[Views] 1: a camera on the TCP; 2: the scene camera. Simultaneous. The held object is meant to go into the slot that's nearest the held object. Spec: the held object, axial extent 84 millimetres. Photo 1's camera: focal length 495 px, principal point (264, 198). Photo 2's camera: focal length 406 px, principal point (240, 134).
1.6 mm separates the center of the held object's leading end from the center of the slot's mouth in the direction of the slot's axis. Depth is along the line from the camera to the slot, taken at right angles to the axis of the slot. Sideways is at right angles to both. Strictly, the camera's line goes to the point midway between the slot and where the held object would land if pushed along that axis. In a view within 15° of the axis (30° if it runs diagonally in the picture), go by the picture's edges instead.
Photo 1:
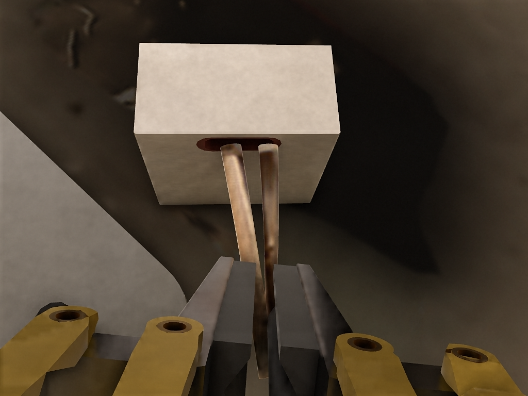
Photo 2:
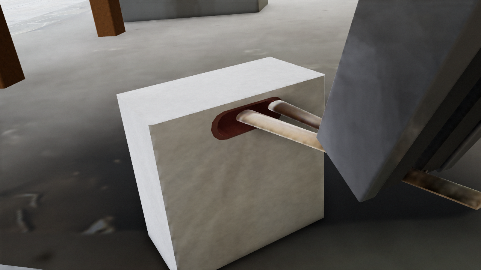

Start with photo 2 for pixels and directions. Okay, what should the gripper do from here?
Swing the held object's back end 4 degrees down in the image, pivoting on its leading end. Move the held object 4.6 mm down in the image. Then push it straight in.
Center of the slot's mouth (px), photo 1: (239, 144)
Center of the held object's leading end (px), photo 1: (248, 144)
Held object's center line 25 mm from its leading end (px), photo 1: (255, 204)
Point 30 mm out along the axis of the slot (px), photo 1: (240, 217)
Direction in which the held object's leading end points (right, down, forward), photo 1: [-0.10, -0.91, 0.40]
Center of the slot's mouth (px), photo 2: (249, 118)
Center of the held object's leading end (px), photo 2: (259, 110)
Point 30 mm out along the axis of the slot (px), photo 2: (297, 146)
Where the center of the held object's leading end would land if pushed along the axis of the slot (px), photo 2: (256, 108)
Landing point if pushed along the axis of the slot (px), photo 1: (248, 141)
